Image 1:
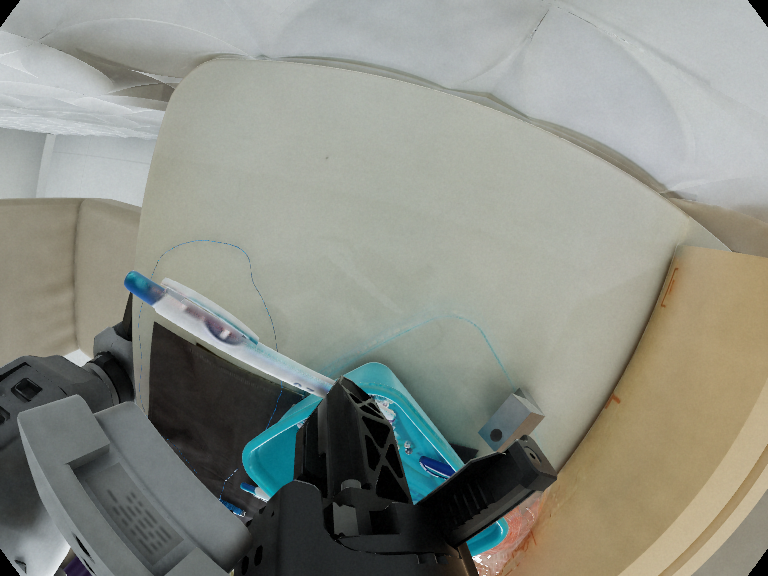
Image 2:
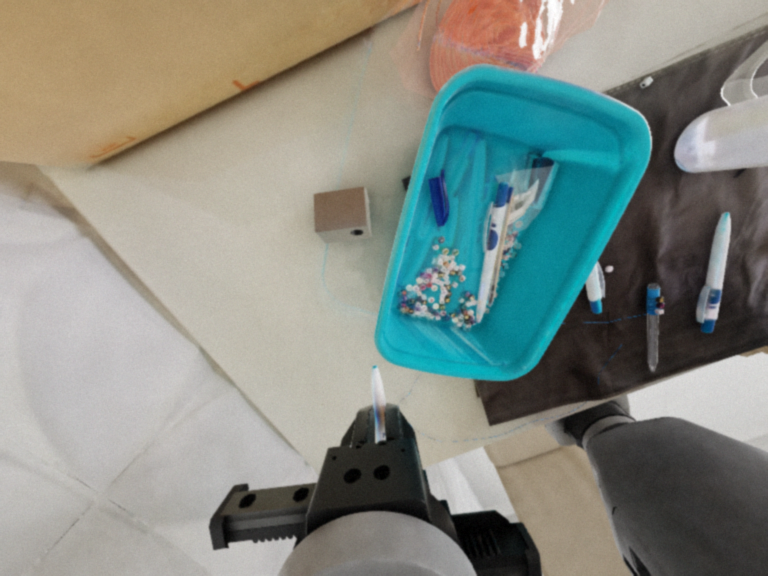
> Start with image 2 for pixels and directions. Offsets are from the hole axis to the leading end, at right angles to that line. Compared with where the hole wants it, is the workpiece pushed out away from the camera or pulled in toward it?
Pushed out
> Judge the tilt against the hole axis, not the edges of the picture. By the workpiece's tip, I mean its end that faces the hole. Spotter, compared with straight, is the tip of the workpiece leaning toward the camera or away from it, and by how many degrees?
Toward the camera, 13°
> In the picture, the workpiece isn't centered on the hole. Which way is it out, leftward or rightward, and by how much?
Rightward, 5.8 mm
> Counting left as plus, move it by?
5.8 mm
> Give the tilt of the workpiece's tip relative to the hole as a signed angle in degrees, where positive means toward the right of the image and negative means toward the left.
-2°
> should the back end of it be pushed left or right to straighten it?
left
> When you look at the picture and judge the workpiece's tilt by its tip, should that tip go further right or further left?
The tip should go further right.
